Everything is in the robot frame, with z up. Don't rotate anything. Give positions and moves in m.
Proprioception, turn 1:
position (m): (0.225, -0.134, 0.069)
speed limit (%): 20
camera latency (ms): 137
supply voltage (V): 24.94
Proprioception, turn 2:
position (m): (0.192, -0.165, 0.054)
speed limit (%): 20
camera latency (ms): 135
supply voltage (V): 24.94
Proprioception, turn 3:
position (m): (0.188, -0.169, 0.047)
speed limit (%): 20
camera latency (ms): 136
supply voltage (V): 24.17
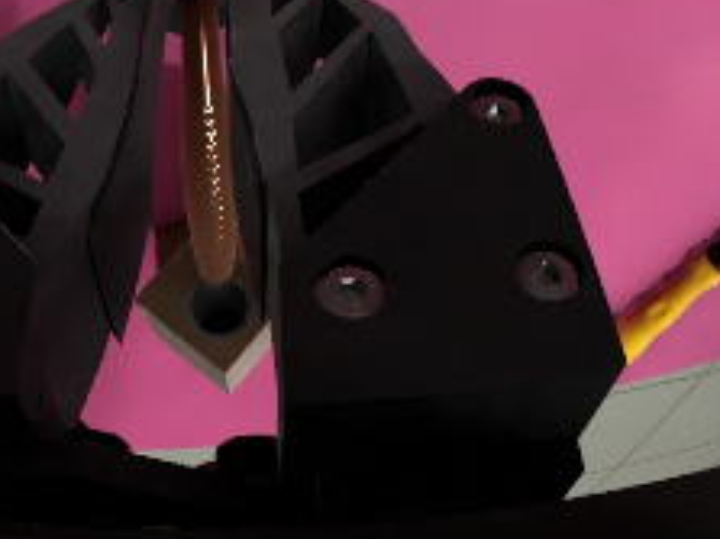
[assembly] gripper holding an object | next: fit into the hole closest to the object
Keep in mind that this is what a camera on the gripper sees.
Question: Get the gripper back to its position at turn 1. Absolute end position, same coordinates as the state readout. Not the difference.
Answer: (0.225, -0.134, 0.069)
